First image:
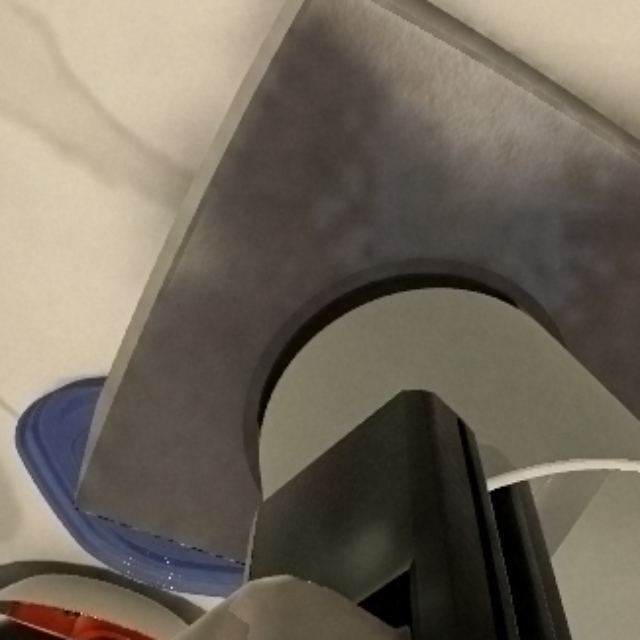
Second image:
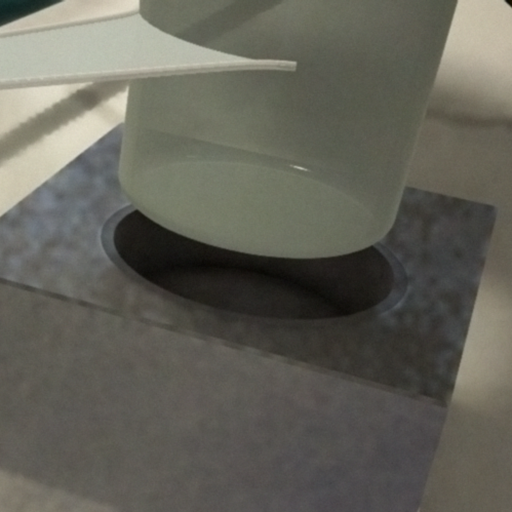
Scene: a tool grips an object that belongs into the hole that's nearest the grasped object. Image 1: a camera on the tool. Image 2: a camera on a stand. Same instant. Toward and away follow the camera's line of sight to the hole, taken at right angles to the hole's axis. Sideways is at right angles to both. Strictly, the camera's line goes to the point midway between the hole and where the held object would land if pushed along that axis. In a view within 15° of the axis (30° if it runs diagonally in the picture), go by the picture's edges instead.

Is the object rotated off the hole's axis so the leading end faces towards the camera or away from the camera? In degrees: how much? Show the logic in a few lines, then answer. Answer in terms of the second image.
Leading end at [252, 205]
30 mm back along its center line: [288, 24]
If it were straight, that would be at [286, 24]
The difference has a component of 0.3 px away from the camera
At about 1.52 px/mm, that's 0.3 / 1.52 = 0.2 mm
Its back end leans asin(0.2 / 30) = 0° that way
So: 0°

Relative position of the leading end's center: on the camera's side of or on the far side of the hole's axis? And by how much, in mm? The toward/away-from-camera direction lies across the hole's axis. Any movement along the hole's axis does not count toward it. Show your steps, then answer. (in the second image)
The second image: leading end at [252, 205], hole at [252, 252]
The first image: leading end at [420, 437], hole at [415, 423]
Let g be the gap along the axis, d the offset away from the second image's camera, and s the offset to the right in the second image
s ≈ -1.5 mm
In the second image it looks 7.6 mm out along the axis: 0.92 g + 0.4 d = 7.6
In the first image it looks 2.0 mm out along the axis: 0.52 g - 0.64 d + 0.56 s = 2.0
Solving: g = 7.5 mm, d = 1.7 mm
So: 1.7 mm to the far side

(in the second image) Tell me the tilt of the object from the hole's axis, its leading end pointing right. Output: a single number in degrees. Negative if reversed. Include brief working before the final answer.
Leading end at [252, 205]
30 mm back along its center line: [288, 24]
If it were straight, that would be at [286, 24]
The difference has a component of 1.7 px right
At about 6.62 px/mm, that's 1.7 / 6.62 = 0.3 mm
Its back end leans asin(0.3 / 30) = 1° that way, so its leading end points left
So: -1
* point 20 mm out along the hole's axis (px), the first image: [449, 496]
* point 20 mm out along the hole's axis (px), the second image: [274, 138]
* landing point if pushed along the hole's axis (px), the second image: [244, 247]
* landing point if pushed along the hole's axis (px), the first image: [409, 412]
